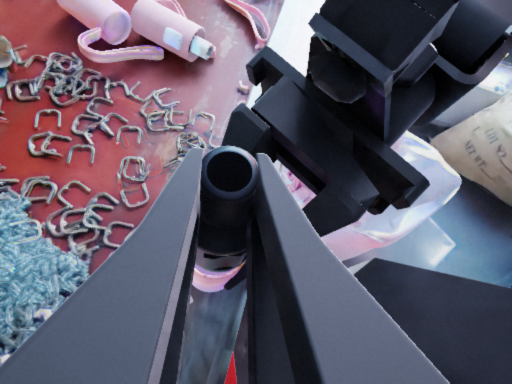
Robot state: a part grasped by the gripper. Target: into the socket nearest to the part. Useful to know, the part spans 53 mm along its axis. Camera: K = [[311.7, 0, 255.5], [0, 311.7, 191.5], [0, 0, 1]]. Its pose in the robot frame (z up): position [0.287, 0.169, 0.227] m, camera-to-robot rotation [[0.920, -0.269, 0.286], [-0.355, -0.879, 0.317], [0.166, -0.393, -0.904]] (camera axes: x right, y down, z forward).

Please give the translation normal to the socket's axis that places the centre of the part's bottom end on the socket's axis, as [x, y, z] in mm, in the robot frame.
[1.6, 3.5, 0.0]
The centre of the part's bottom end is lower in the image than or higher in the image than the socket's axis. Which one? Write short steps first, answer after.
Leading end at (219, 236), socket at (215, 245)
Gap along the axis ≈ 31.3 mm
Pushed straight in, it lands at (215, 253)
Its miss has a component of 8.1 px toward the bottom of the picture
Scale that way ≈ 2.1 px/mm
Offset = 8.1 / 2.1 = 3.9 mm
=> Lower
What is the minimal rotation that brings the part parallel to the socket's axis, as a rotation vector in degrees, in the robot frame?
[1, 0, 0]
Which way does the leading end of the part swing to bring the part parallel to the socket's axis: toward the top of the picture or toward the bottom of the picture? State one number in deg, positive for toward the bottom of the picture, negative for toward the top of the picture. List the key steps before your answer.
Leading end at (219, 236)
50 mm back along its center line: (228, 176)
If it were straight, that would be at (231, 180)
The difference has a component of 3.3 px toward the top of the picture
At about 3.83 px/mm, that's 3.3 / 3.83 = 0.9 mm
Its upper end leans asin(0.9 / 50) = 1° that way, so its leading end points toward the bottom of the picture
=> -1
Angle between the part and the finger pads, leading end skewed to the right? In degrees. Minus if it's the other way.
0
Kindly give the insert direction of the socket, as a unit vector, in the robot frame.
[0.00, 0.00, -1.00]
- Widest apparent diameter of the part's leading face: 73 px
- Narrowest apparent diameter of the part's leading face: 70 px
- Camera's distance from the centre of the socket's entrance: 15.2 cm
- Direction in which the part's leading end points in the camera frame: [-0.15, 0.41, 0.90]
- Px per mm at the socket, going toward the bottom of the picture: 2.1
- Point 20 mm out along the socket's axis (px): (218, 234)
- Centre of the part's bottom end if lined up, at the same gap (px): (220, 226)
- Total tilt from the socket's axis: 1°
